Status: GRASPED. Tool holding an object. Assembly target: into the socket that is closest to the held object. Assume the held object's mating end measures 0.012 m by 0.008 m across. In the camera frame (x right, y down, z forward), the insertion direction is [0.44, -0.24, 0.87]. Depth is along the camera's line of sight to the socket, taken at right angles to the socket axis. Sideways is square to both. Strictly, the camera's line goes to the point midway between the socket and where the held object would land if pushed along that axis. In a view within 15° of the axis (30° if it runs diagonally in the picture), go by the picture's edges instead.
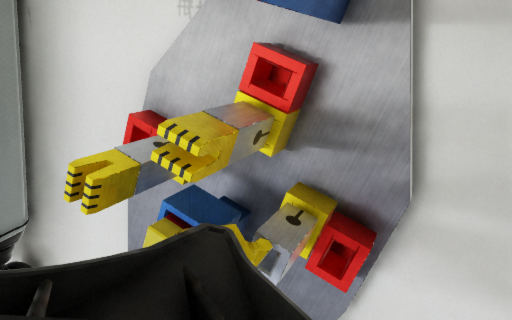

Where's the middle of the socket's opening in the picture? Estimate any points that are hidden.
(265, 259)
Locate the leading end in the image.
(265, 251)
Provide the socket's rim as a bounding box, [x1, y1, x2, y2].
[252, 242, 279, 275]
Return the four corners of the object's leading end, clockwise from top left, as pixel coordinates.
(268, 238), (274, 247), (261, 263), (256, 254)
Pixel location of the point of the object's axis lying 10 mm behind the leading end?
(250, 253)
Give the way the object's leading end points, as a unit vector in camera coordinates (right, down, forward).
[0.73, 0.04, 0.69]
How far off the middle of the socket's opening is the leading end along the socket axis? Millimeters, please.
2.4 mm
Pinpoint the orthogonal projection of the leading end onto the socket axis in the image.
(263, 261)
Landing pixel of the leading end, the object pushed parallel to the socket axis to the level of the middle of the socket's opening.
(267, 248)
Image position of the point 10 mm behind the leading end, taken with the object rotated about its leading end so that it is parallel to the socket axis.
(256, 260)
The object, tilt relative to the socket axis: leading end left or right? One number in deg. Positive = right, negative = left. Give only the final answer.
25.6
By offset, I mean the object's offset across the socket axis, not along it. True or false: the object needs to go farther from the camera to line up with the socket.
True
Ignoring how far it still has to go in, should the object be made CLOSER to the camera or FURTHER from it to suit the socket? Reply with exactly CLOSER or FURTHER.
FURTHER
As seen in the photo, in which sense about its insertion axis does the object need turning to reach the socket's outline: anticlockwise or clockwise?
anticlockwise
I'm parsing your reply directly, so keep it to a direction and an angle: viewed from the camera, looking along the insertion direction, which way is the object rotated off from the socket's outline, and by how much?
clockwise 12.6°
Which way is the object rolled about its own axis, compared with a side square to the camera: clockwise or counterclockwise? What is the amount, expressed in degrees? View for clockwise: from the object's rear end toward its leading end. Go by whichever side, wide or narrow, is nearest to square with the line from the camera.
30.9 deg counterclockwise
